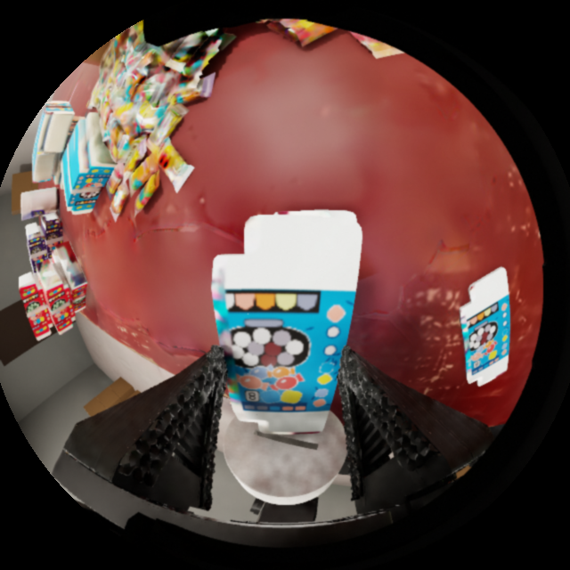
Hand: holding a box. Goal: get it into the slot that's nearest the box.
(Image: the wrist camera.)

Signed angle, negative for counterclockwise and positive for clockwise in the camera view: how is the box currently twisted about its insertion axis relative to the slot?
-18°
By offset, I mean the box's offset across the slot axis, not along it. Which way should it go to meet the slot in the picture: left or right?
Left
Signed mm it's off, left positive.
-4 mm
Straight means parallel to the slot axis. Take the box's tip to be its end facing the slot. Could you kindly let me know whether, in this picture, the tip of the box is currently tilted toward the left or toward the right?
The tip is tilted toward the left.
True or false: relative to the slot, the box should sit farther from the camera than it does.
False
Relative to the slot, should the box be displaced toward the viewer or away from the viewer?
Toward the viewer
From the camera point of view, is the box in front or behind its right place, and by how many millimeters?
Behind, 5 mm
